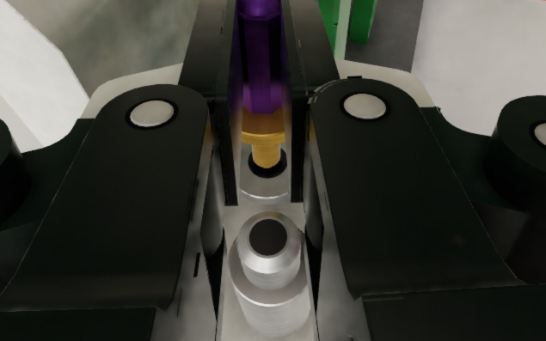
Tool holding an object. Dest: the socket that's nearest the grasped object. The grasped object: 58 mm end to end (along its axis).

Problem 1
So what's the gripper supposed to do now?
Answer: Swing the object's top 2° toward the viewer, pivoting on its lower end. Shift the object 5.4 mm away from the viewer. Then slide it straight in.
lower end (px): [266, 161]
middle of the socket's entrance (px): [267, 160]
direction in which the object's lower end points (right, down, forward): [0.00, 0.65, 0.76]
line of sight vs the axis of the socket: 32°
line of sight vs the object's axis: 34°
